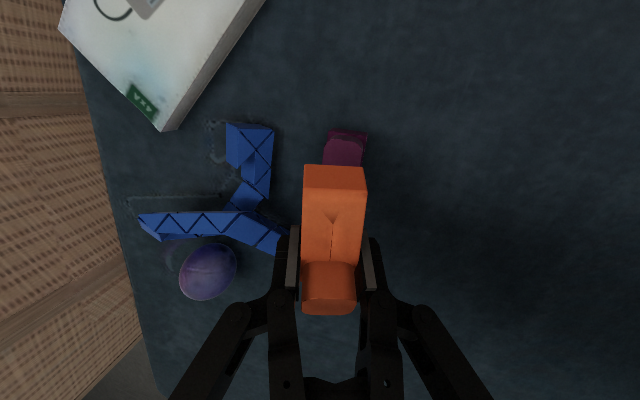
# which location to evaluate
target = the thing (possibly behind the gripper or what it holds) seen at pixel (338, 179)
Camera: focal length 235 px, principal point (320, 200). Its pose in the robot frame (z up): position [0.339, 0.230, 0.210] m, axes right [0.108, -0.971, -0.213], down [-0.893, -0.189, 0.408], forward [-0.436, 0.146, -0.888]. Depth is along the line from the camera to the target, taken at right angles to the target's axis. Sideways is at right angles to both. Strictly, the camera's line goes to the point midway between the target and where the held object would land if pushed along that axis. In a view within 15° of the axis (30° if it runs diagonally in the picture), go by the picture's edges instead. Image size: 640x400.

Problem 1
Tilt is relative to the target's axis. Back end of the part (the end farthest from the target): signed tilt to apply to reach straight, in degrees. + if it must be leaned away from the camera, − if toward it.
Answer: -20°
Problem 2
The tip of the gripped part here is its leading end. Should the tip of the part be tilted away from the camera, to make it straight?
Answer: Yes
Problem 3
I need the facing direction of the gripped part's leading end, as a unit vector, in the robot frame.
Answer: [0.39, 0.24, -0.89]
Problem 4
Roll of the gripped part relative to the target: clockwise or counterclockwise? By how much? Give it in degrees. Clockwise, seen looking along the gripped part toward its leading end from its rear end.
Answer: 0°
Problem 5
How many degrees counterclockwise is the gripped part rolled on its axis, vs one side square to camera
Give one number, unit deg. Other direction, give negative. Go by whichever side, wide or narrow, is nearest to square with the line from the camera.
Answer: -7
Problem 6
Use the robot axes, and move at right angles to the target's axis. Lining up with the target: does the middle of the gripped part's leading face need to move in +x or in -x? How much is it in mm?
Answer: +x, 2.0 mm
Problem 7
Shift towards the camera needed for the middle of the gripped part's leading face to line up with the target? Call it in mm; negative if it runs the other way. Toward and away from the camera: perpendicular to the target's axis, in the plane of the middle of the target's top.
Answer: 2.0
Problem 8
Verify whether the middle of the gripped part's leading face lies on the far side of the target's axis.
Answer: Yes
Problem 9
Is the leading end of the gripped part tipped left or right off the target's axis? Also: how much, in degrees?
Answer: Left, 19°
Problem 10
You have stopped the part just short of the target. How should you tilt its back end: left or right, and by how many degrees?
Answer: Left, 19°
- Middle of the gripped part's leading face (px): (328, 204)
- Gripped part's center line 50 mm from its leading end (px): (330, 283)
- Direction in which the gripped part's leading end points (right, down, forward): [0.00, -0.76, 0.65]
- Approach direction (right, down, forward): [0.21, -0.41, 0.89]
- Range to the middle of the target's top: 18.3 cm
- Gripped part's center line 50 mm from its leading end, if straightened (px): (307, 252)
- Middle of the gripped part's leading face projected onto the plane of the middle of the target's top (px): (337, 181)
